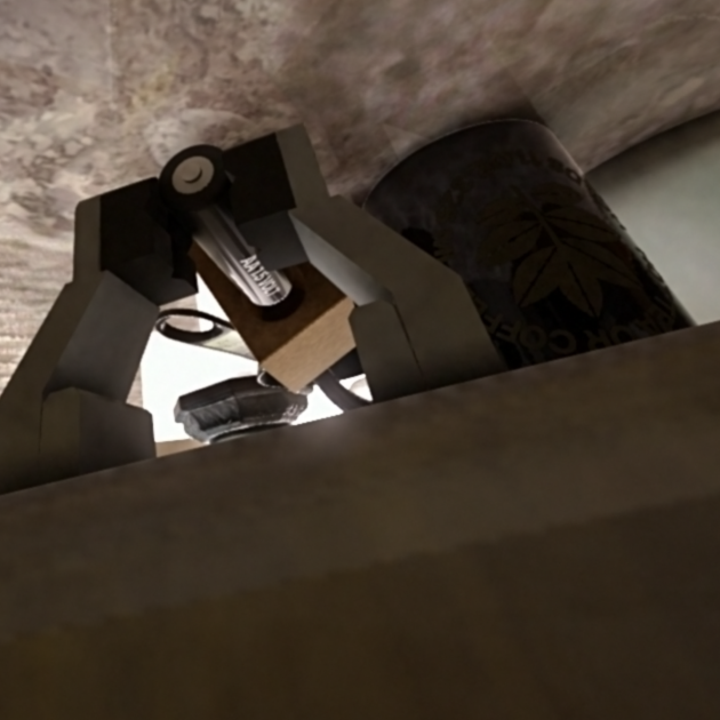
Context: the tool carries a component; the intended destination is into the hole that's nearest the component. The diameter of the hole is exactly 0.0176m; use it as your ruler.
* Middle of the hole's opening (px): (272, 289)
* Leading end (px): (267, 280)
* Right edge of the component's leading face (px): (294, 277)
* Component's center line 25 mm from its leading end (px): (237, 238)
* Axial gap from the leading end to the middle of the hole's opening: 2 mm
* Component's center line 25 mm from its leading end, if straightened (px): (238, 237)
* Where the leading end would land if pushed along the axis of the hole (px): (269, 283)
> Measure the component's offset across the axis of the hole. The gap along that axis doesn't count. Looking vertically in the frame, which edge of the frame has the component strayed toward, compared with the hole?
The top edge
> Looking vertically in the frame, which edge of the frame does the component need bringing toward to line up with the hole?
The bottom edge
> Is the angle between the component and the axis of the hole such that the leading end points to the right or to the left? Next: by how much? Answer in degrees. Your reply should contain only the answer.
1° right
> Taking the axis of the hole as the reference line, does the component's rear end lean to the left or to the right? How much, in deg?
1° left
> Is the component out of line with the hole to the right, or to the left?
left
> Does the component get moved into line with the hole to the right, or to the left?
right
